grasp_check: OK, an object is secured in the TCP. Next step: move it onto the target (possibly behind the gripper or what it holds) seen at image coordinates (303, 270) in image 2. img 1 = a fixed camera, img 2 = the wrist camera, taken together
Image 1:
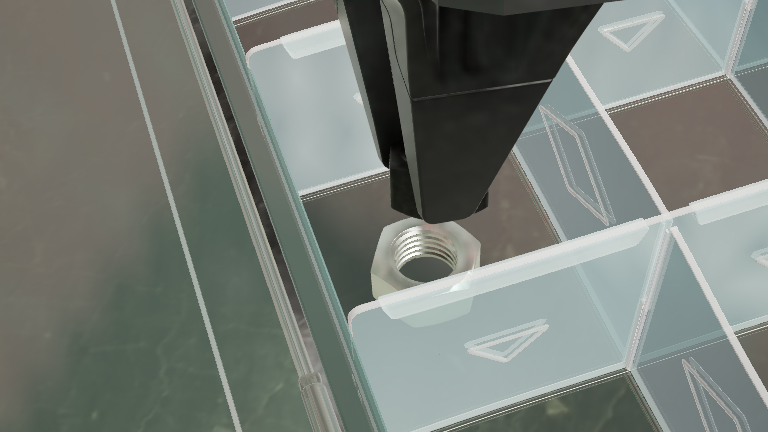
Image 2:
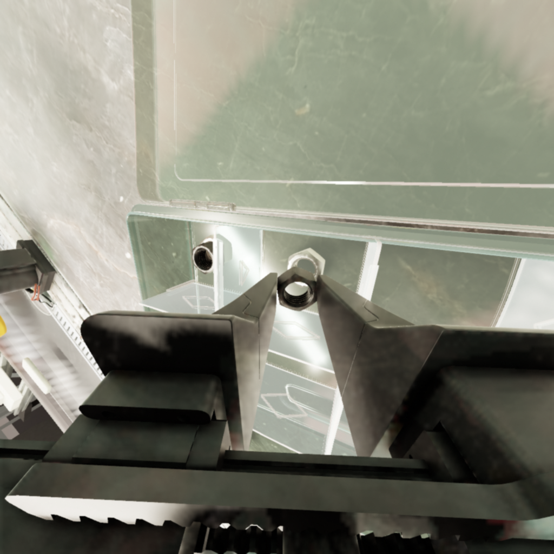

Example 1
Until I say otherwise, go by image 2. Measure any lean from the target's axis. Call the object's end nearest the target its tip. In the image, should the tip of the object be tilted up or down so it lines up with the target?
down
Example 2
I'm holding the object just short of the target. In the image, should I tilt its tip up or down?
Down
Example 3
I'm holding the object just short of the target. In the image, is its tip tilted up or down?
Up
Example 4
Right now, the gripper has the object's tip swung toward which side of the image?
Left
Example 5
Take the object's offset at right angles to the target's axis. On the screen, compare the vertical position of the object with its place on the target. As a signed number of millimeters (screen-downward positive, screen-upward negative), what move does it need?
-3.5 mm
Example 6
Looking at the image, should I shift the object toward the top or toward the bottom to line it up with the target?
Shift it toward the top of the image.
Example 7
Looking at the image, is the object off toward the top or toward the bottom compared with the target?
It's off toward the bottom of the image.
